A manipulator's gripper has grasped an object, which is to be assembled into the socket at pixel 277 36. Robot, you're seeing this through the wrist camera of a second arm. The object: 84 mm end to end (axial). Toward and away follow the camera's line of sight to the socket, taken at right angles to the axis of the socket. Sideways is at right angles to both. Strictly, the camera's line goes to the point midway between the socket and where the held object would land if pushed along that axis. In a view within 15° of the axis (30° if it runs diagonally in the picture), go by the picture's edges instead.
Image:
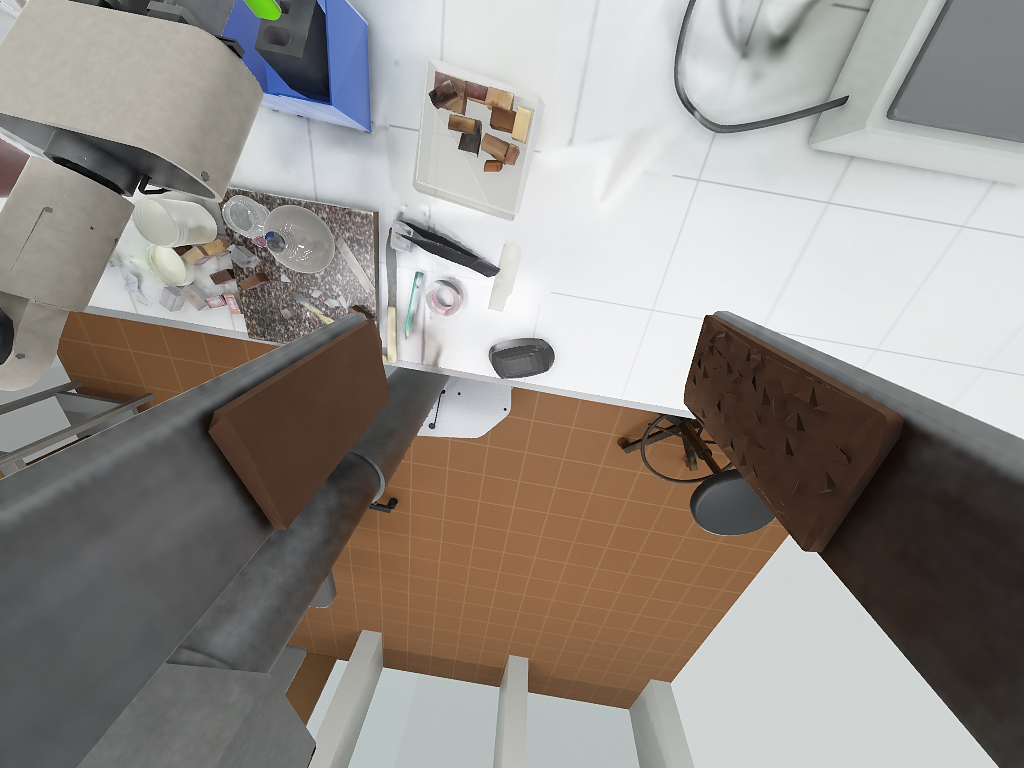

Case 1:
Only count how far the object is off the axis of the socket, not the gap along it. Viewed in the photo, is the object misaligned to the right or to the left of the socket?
Right
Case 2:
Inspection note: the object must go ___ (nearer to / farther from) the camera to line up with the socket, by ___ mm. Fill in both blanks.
Farther from, 10.6 mm
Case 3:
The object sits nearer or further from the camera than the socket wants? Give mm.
Nearer, 10.6 mm.
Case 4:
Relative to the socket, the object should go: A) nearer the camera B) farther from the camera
B
